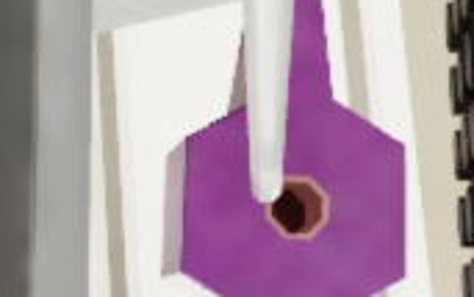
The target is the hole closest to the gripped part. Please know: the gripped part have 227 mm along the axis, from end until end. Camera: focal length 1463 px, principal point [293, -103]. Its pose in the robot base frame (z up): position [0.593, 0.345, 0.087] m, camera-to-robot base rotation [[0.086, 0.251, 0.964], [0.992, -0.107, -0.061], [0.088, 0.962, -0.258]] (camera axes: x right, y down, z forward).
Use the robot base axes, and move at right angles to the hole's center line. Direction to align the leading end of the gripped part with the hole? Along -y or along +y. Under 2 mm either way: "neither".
+y
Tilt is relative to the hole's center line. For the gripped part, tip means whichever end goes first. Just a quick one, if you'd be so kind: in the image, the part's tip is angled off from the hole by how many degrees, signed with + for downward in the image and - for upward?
+9.2°
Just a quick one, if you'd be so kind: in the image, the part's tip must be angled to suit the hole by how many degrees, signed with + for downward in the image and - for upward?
-9.2°
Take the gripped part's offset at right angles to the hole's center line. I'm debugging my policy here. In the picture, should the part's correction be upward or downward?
Downward
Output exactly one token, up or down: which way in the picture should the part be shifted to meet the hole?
down
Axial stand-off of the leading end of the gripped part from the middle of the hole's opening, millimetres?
Unclear from nearly end-on: probably 0 to 27 mm. A side view would settle it.
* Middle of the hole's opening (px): [297, 207]
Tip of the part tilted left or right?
Right
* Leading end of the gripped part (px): [266, 190]
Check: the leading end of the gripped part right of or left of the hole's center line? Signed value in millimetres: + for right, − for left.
-7.7
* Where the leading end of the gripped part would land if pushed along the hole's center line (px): [254, 195]
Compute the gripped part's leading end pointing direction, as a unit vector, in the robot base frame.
[0.98, -0.10, 0.18]
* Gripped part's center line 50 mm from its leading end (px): [259, 101]
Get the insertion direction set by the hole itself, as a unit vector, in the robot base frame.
[0.96, -0.28, 0.00]
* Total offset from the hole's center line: 7.9 mm
